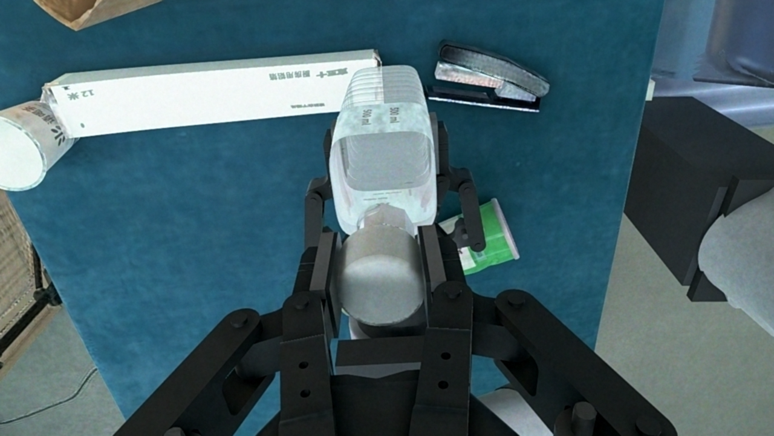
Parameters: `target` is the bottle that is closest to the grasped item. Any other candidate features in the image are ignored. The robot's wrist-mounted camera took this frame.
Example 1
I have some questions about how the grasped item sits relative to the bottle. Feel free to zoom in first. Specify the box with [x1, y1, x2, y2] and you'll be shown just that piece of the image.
[270, 120, 500, 350]
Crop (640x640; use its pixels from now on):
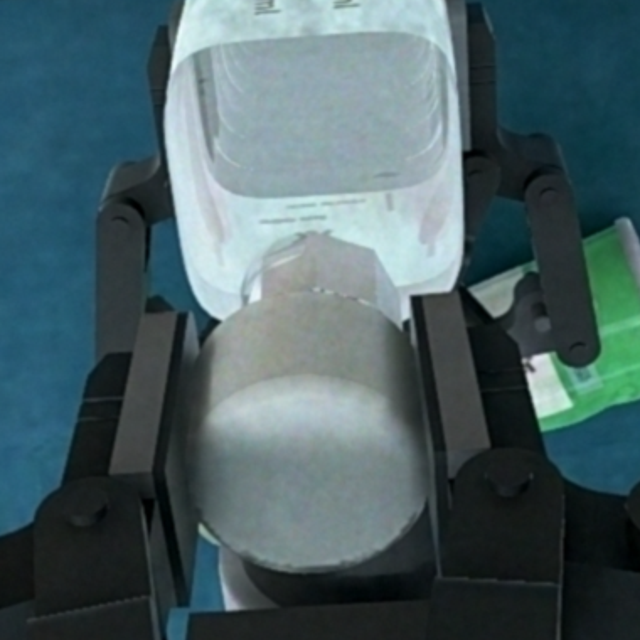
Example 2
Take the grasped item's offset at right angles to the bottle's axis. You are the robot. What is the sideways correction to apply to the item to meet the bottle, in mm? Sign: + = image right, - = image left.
+2 mm
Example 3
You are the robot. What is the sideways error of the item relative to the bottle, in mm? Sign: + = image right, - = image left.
-2 mm
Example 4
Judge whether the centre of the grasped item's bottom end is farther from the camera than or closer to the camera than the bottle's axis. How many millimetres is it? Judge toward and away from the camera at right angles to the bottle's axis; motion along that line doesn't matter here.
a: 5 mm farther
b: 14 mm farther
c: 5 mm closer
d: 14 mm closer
d
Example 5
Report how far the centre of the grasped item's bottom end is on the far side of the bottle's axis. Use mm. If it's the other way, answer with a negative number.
-14
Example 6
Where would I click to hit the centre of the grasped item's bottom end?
[307, 388]
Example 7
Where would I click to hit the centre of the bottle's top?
[322, 357]
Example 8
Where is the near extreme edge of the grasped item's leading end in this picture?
[309, 289]
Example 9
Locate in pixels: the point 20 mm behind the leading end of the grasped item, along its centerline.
[307, 480]
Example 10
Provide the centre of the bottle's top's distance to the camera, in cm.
22.5 cm
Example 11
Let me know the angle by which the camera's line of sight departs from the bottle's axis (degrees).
34°
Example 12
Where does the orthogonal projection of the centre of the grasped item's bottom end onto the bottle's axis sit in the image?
[321, 469]
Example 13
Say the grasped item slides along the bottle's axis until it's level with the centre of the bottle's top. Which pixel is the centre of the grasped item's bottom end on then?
[310, 281]
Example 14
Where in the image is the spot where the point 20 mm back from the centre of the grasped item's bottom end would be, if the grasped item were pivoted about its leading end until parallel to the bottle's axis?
[305, 480]
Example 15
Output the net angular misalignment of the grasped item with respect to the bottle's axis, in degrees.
1°
